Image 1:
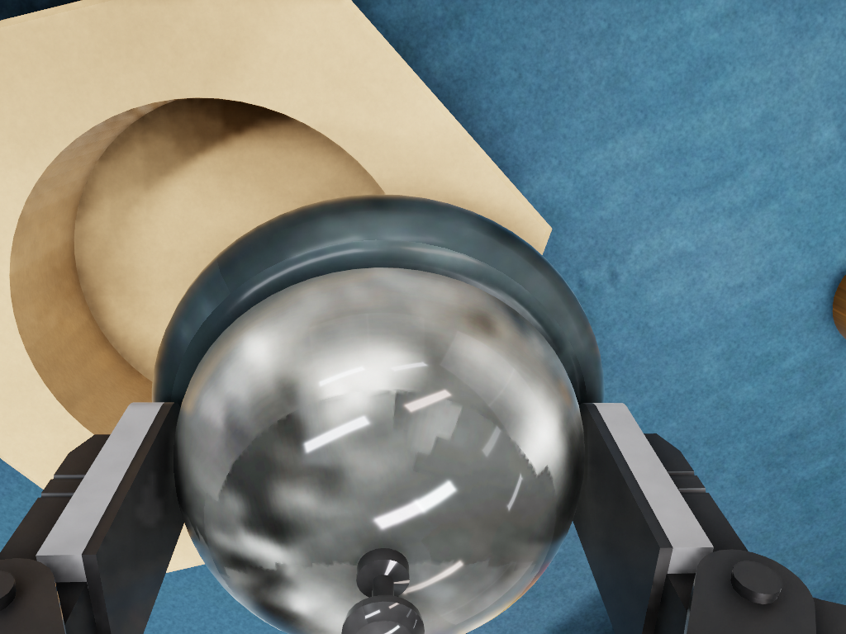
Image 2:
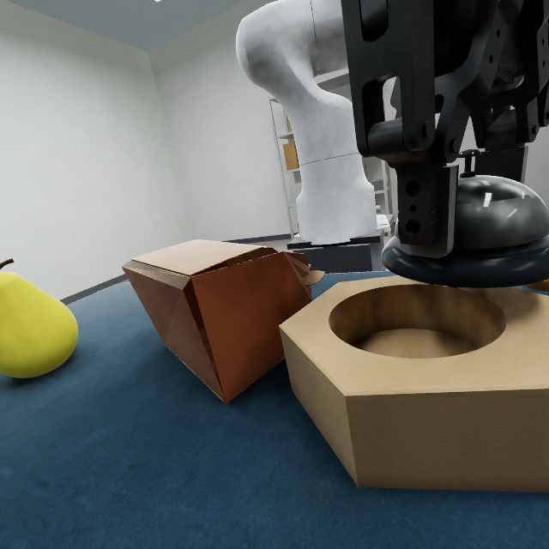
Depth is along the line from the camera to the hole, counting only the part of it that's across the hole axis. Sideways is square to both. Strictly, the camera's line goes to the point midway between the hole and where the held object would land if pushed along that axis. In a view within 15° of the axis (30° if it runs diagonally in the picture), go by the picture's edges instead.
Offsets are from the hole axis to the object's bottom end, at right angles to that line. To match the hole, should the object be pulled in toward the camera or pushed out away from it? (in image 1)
Pulled in

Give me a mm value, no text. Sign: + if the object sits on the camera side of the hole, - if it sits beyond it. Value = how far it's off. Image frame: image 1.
-2.4

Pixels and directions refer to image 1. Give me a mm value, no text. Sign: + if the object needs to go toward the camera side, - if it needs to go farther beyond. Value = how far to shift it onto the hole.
2.4

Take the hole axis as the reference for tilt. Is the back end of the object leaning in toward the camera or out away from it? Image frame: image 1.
away

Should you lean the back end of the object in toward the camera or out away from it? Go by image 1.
toward

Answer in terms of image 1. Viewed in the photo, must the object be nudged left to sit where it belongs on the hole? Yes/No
Yes

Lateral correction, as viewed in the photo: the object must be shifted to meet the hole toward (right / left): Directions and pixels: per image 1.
Left

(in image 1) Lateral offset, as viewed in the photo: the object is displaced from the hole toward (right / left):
Right
